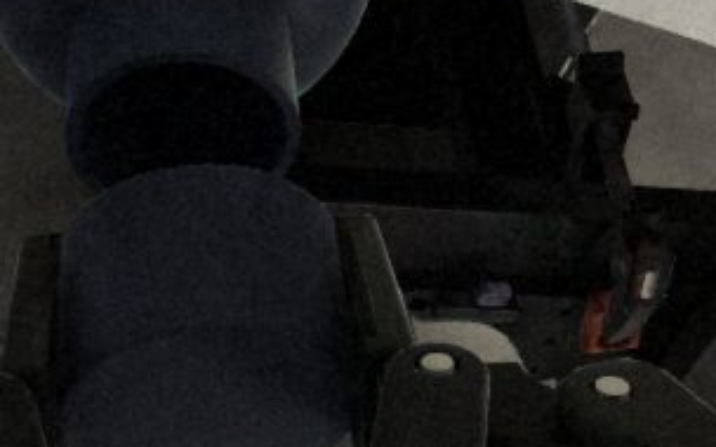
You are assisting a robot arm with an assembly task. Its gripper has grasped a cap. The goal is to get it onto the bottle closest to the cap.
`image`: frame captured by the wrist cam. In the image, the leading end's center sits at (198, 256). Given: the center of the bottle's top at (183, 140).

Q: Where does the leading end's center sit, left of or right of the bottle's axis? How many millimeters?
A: 2 mm right

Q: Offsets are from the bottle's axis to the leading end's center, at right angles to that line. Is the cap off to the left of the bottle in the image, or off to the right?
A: It's off to the right.

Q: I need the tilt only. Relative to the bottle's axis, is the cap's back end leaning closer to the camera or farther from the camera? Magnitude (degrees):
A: 1 degree farther

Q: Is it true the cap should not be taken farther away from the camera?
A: Yes

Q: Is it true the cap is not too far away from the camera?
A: No

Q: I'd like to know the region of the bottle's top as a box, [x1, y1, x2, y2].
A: [64, 51, 299, 217]

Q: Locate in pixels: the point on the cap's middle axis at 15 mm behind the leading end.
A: (204, 338)

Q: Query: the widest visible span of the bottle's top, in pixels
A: 236

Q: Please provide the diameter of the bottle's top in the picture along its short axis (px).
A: 165

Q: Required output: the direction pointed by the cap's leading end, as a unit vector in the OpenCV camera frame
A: [-0.05, -0.77, 0.63]

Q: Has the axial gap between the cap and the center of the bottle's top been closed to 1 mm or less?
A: No

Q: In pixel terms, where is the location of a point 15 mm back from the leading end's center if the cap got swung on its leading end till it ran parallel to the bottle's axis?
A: (202, 338)

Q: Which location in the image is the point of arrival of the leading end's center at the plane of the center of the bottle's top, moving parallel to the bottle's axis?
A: (194, 169)
